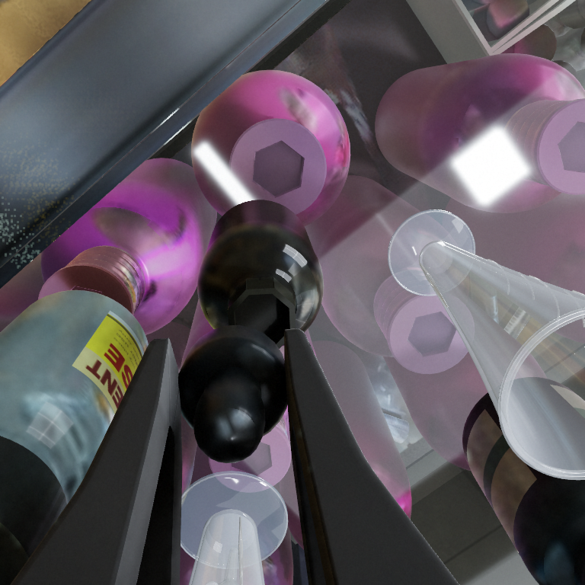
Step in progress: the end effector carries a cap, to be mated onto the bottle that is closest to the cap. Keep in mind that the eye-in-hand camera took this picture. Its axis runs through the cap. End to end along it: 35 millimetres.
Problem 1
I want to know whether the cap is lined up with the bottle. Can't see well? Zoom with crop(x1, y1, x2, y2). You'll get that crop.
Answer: crop(60, 210, 400, 550)
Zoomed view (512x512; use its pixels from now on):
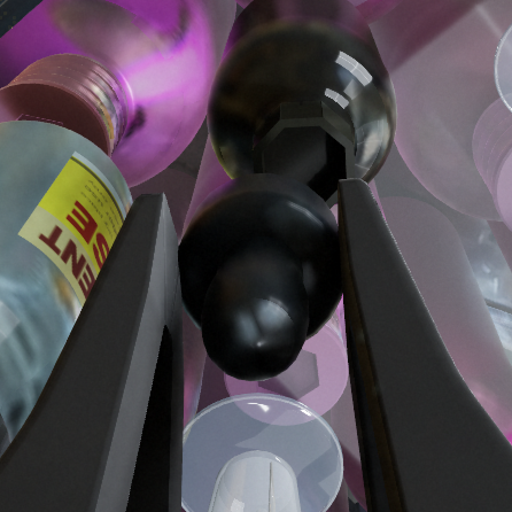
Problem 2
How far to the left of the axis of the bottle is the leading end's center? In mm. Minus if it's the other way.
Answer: 6
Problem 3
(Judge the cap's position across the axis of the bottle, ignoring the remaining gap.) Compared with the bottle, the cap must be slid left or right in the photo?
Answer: Right
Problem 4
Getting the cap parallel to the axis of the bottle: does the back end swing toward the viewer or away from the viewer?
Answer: away
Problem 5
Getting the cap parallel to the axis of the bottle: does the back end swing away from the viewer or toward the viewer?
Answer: away
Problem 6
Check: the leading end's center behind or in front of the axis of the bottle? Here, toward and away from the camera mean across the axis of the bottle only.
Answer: behind
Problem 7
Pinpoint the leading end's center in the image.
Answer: (263, 247)
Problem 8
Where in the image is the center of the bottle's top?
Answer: (304, 166)
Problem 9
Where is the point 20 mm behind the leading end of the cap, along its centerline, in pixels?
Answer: (258, 296)
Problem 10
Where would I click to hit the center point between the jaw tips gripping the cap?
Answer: (255, 212)
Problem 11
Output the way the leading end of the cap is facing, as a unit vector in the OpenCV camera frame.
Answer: [-0.06, -0.16, 0.99]
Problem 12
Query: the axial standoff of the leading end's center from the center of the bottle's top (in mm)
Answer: 18
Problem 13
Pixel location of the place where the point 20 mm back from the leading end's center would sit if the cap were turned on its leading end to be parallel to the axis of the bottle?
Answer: (258, 320)
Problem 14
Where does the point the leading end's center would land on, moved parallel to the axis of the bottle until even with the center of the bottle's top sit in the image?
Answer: (267, 198)
